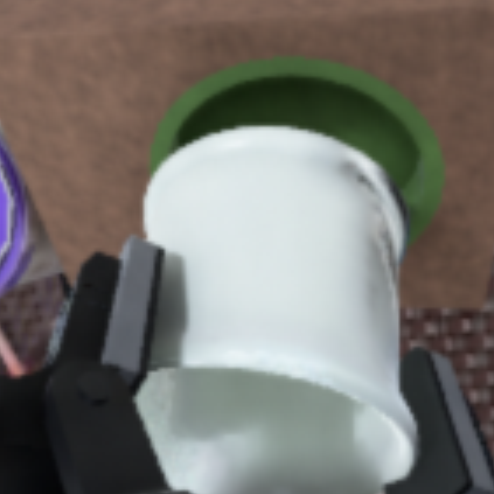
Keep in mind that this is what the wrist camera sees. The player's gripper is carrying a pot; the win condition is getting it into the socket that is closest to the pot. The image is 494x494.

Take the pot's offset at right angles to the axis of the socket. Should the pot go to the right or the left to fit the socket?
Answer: It should go to the right.
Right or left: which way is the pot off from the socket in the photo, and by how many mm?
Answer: Left, 3 mm
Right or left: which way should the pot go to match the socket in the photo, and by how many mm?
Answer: Right, 3 mm
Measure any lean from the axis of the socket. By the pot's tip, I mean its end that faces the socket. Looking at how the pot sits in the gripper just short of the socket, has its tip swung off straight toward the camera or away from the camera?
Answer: Its tip has swung 4.0° toward the camera.
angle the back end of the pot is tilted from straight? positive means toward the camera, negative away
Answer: -4.0°
